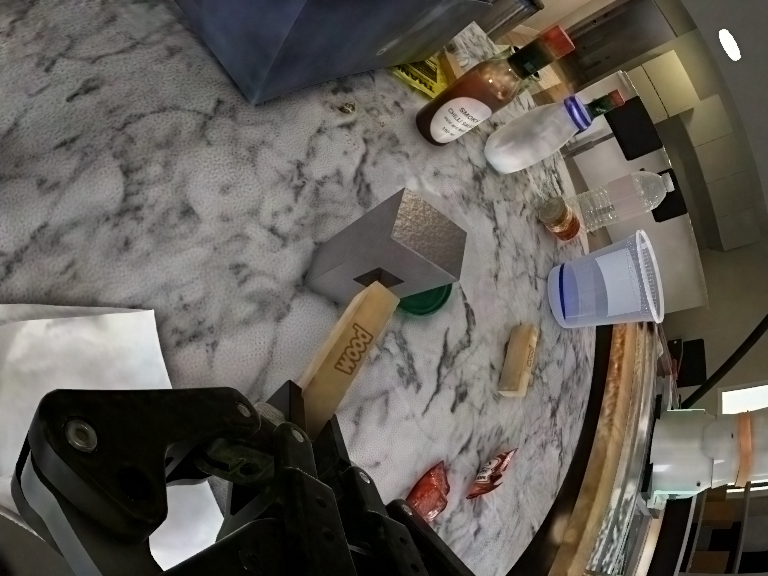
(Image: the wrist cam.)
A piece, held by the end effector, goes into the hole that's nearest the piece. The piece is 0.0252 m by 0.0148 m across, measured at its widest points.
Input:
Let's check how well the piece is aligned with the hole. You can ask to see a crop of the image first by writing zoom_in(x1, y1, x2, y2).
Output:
zoom_in(180, 170, 500, 490)
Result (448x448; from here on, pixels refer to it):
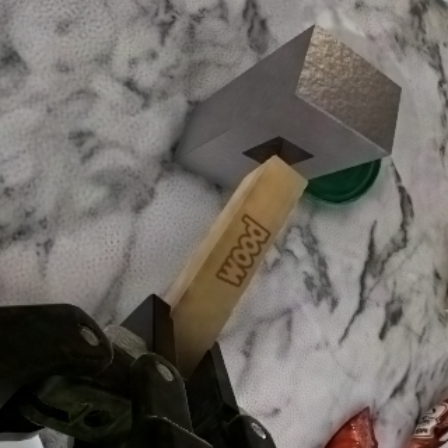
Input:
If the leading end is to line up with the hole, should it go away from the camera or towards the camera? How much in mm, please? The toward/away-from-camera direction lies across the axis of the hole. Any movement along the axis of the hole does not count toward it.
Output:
away, 15 mm
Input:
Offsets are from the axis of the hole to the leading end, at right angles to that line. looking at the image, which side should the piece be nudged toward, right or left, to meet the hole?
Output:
left
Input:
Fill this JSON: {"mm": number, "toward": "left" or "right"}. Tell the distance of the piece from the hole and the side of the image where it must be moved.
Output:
{"mm": 2, "toward": "left"}
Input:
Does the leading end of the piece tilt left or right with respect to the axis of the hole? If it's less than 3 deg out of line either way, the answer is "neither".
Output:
right
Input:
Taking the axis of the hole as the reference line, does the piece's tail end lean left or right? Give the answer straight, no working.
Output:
left
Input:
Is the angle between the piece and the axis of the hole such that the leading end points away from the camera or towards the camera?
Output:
away
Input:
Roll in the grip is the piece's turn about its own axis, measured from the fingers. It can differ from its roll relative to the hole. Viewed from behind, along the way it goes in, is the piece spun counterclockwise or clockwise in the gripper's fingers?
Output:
counterclockwise
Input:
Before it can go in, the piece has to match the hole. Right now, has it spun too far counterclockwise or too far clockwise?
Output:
counterclockwise
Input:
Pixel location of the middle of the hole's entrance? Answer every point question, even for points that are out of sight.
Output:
(276, 154)
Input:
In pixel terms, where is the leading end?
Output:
(275, 178)
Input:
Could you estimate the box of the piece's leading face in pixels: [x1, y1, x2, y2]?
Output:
[244, 153, 309, 200]
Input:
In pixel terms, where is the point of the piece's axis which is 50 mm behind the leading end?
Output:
(199, 299)
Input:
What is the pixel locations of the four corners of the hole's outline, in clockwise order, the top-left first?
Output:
(241, 153), (279, 135), (315, 156), (274, 170)
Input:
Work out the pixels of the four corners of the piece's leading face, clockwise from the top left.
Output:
(244, 176), (275, 153), (309, 181), (275, 200)
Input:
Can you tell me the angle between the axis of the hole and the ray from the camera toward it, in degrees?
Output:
65 deg
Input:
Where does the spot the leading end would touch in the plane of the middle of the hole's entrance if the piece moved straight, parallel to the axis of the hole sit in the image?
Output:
(286, 139)
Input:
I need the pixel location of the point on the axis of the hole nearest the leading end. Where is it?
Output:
(265, 191)
